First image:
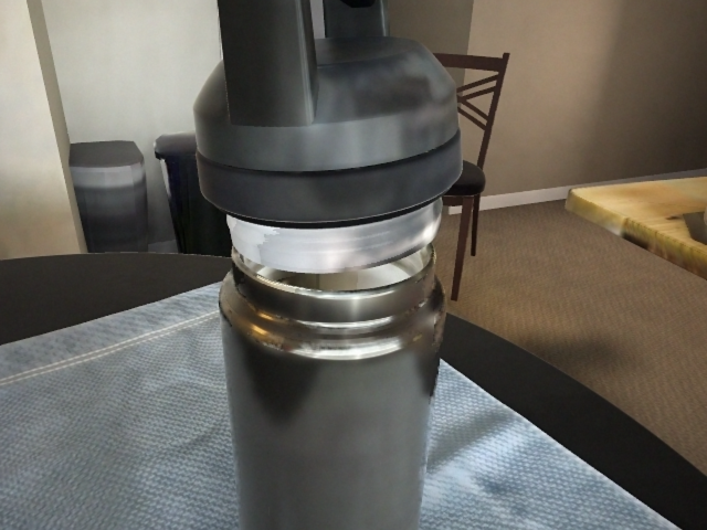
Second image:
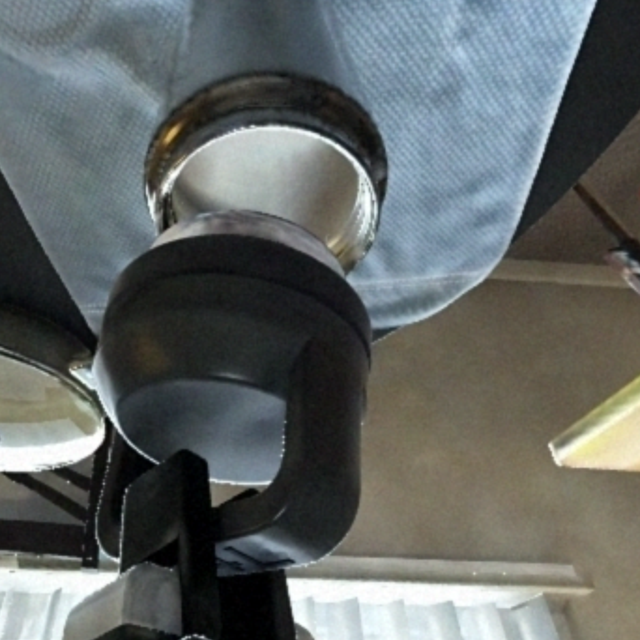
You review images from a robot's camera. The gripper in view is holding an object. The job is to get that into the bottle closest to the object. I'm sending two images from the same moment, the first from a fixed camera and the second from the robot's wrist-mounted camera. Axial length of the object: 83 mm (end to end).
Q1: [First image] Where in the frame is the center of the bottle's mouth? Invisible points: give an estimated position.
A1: [334, 243]

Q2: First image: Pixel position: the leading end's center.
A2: [335, 222]

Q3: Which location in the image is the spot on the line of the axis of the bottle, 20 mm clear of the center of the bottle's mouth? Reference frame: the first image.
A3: [335, 191]

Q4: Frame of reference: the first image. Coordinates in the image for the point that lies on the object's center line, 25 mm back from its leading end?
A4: [329, 147]

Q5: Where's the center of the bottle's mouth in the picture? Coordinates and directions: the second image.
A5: [265, 230]

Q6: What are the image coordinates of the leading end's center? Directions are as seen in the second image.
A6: [243, 294]

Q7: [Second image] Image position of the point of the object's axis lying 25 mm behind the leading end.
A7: [234, 354]

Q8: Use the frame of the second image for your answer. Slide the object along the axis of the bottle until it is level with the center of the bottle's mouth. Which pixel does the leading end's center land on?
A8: [242, 263]

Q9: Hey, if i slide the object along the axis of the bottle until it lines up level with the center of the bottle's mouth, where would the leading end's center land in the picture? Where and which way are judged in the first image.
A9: [334, 263]

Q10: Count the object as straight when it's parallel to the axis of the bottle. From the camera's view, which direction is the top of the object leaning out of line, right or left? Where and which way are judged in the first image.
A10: Left

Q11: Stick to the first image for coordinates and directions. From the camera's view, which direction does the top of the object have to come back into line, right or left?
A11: Right

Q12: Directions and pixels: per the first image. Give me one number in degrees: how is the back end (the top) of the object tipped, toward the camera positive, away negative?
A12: +2°

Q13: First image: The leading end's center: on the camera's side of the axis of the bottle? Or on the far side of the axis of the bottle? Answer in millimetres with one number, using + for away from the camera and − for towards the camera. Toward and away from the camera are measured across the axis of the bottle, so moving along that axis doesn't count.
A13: -17

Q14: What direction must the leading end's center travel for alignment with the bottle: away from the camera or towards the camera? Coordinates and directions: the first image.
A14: Away
